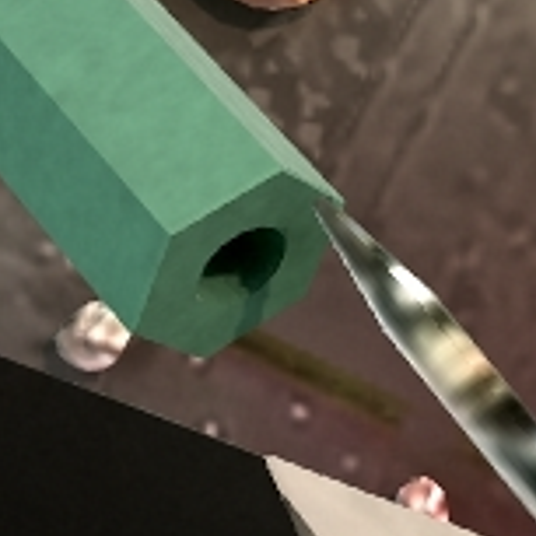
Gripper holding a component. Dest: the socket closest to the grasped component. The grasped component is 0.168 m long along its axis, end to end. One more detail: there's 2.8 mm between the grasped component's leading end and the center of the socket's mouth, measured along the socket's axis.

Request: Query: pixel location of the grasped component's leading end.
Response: [319, 201]
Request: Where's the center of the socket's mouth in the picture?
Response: [242, 267]
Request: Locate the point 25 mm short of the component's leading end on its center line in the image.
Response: [486, 407]
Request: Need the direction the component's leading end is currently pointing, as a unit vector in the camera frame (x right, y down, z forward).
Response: [-0.63, -0.69, 0.36]
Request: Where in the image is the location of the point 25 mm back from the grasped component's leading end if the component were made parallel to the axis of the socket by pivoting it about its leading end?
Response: [490, 386]
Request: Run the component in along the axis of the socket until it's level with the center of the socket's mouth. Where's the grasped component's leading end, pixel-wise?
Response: [301, 182]
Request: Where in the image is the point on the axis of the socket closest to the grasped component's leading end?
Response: [259, 286]
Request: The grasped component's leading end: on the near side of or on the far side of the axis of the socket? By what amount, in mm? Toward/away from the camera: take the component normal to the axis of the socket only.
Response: Near side, 4 mm
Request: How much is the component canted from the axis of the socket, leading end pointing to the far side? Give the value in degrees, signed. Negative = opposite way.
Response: -7
